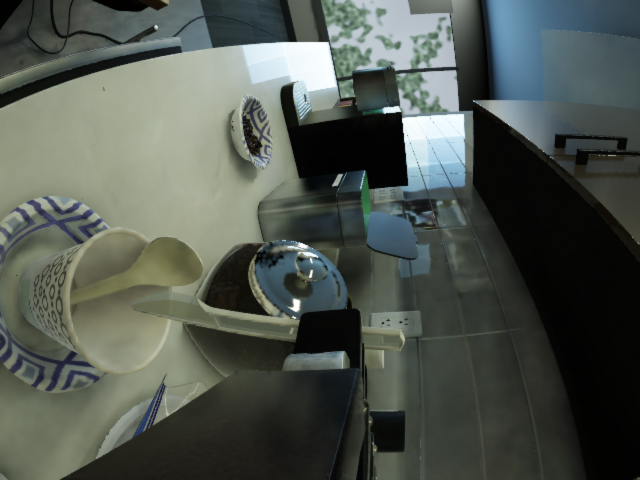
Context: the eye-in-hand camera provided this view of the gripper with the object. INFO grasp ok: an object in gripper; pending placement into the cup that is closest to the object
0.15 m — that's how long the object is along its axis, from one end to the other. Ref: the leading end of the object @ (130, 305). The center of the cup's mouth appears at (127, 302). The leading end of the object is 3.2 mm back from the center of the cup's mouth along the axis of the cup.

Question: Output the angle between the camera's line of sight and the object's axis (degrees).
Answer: 36°
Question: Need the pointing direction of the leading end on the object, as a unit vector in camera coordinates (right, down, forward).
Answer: [-0.94, 0.00, 0.35]
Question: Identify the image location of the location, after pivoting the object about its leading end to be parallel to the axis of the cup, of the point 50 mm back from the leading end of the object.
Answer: (195, 309)
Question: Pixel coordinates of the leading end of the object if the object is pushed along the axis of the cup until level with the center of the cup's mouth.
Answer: (127, 305)
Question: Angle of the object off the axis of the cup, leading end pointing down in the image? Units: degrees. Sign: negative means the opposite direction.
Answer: -5
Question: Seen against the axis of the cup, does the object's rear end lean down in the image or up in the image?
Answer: down
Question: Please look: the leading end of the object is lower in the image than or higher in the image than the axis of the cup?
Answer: lower
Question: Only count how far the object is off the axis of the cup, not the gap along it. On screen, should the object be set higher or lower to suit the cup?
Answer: higher
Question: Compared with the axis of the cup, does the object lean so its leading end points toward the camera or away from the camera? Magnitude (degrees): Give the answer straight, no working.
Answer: away, 6°
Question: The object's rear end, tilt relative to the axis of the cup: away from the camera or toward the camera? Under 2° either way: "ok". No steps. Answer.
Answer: toward
